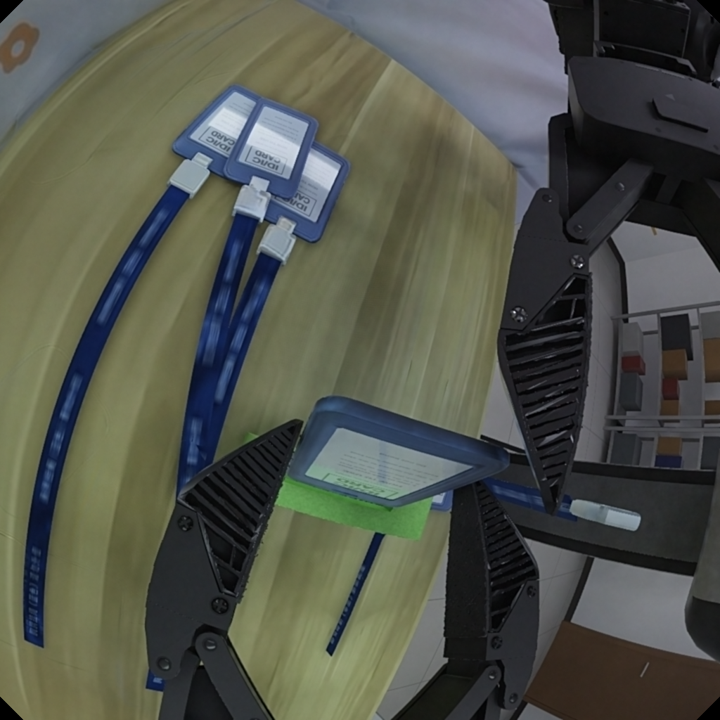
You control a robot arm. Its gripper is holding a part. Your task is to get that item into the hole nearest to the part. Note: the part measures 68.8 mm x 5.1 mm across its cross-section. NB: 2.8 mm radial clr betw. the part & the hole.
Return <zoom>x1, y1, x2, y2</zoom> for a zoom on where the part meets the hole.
<zoom>80, 330, 470, 720</zoom>
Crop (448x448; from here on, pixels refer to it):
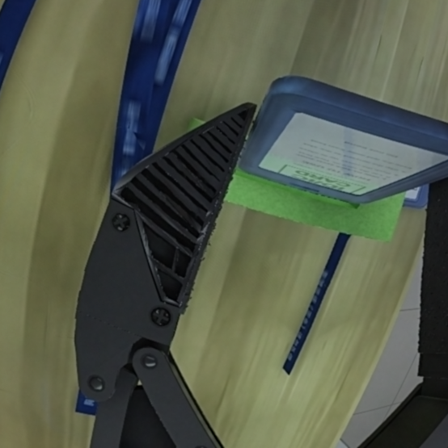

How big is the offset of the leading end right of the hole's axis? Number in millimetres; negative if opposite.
2.5

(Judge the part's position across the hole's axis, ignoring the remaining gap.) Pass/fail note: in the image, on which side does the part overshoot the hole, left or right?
Right

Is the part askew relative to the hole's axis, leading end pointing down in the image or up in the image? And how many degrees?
down, 19°

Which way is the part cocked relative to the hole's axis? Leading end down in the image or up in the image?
down
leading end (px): (301, 184)
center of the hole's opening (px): (295, 182)
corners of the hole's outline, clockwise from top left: (229, 151), (364, 191), (358, 209), (222, 170)
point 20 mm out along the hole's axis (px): (301, 190)
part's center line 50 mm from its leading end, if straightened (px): (321, 207)
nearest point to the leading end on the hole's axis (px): (296, 184)
